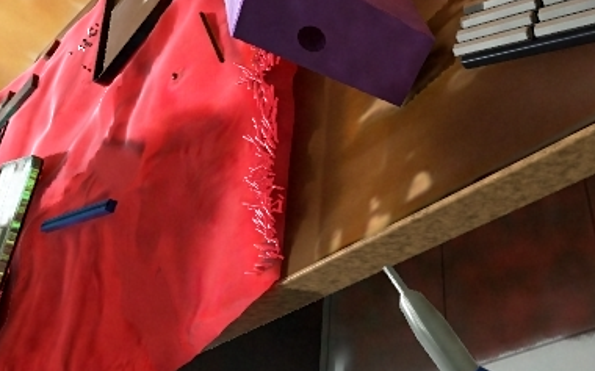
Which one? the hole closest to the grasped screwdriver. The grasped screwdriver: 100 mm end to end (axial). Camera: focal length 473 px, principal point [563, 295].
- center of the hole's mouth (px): [311, 39]
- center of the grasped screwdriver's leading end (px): [386, 265]
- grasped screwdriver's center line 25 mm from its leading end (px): [460, 367]
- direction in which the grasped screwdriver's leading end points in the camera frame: [-0.55, -0.82, -0.13]
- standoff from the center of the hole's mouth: 94 mm
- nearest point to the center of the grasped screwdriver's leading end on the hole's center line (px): [388, 266]
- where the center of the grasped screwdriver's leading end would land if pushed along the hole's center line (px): [310, 38]
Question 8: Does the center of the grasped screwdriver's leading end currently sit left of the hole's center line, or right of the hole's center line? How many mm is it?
0 mm
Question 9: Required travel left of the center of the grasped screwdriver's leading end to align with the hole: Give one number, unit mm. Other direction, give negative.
0
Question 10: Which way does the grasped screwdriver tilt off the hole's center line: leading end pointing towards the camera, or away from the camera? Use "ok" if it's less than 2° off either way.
towards
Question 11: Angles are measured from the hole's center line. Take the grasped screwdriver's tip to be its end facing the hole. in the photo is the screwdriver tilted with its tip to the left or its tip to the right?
left
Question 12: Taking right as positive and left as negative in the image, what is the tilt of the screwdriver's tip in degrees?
-17°
